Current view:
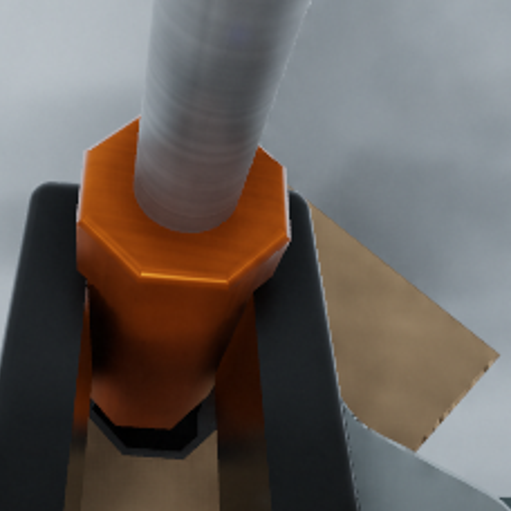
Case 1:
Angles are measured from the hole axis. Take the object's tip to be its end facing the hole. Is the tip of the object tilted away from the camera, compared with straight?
Yes
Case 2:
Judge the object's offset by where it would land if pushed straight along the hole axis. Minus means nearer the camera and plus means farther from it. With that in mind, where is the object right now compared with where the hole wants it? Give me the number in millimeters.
-1.9 mm
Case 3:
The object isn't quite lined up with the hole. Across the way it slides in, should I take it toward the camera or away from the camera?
away
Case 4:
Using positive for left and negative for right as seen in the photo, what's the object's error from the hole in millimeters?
+2.0 mm
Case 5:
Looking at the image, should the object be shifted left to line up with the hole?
No
